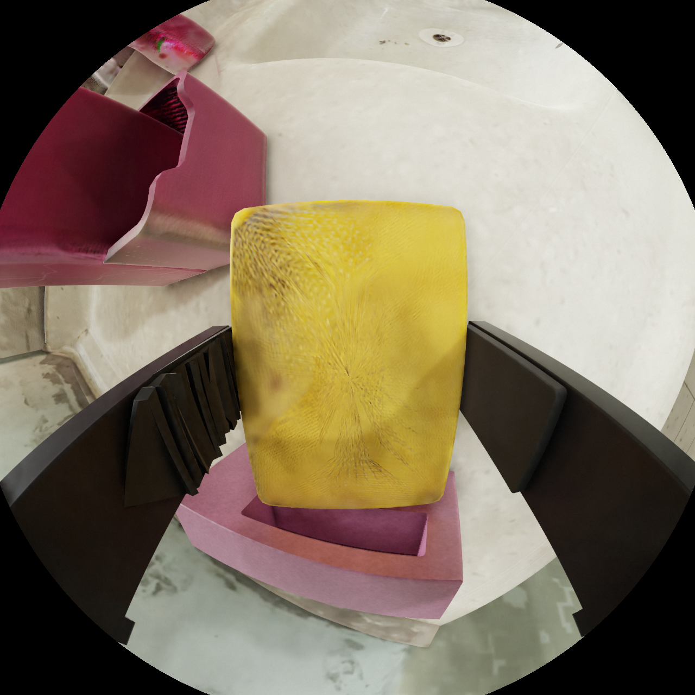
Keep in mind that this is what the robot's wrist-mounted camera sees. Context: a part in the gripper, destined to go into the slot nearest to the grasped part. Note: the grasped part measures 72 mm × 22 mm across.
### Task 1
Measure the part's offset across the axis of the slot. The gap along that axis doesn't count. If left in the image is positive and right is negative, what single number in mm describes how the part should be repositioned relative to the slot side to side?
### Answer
+8.0 mm
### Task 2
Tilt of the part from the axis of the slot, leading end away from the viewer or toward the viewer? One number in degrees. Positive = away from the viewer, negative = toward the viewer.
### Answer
1
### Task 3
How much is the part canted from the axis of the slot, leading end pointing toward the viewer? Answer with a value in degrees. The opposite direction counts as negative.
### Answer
-1
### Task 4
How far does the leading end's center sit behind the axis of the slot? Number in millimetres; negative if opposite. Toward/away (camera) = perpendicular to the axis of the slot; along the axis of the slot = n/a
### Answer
11.1
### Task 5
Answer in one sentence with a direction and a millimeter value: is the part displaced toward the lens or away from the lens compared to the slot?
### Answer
It is displaced 11.1 mm away from the lens.
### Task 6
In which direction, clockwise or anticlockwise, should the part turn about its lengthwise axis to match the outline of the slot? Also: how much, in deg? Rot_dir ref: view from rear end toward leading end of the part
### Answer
clockwise, 16°
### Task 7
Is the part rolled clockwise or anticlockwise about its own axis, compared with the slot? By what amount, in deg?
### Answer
anticlockwise, 16°
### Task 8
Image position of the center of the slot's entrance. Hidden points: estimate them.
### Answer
[331, 520]
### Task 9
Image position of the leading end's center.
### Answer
[350, 492]
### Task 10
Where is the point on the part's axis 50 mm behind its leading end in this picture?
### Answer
[349, 378]
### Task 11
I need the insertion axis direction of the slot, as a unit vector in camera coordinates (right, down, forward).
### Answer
[0.02, 0.99, 0.15]
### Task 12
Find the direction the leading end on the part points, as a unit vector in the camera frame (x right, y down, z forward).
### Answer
[0.01, 0.98, 0.17]
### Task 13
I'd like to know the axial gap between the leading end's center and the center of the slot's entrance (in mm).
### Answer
5.4 mm
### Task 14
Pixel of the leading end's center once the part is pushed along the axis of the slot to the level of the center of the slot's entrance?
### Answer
[351, 501]
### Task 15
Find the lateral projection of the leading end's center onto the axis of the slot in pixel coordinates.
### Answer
[331, 511]
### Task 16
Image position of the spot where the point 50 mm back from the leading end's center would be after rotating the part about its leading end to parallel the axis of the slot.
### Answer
[349, 377]
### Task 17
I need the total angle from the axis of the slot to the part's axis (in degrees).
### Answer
1°
